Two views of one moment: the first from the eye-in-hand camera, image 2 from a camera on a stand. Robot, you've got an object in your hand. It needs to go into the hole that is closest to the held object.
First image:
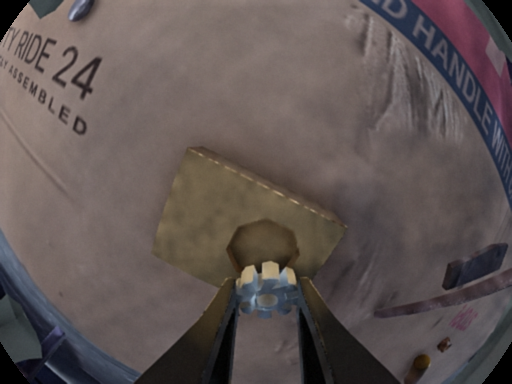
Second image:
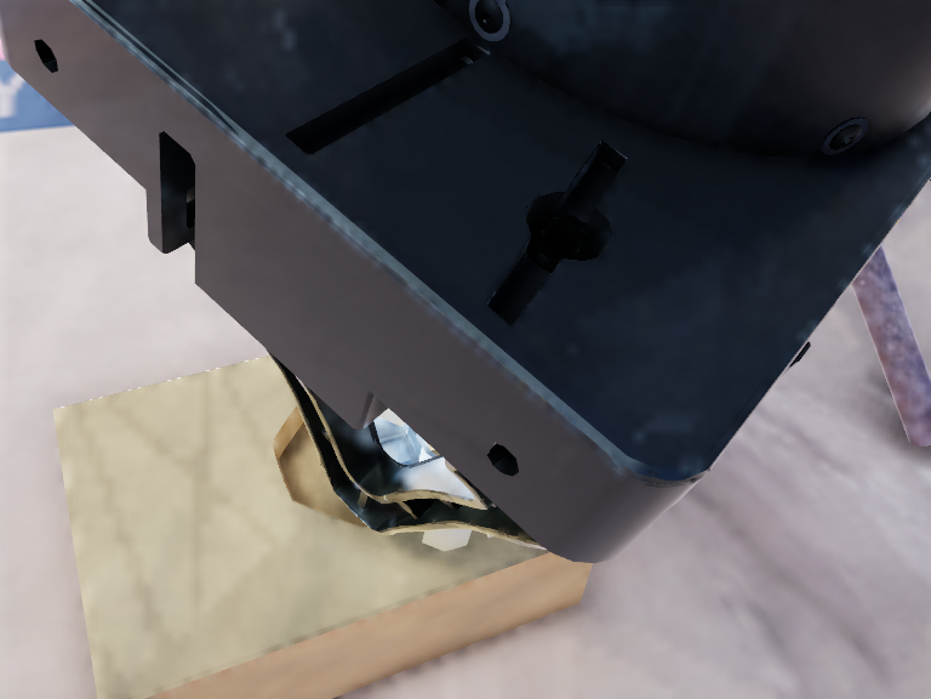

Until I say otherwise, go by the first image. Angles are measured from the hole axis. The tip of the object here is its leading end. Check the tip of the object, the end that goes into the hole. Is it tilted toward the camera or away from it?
Toward the camera

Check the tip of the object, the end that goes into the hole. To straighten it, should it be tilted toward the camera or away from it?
Away from it

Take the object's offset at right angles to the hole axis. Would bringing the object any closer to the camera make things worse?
No

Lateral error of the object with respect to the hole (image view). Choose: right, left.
Right

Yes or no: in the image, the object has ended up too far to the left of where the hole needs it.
No

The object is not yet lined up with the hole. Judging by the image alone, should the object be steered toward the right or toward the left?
Toward the left
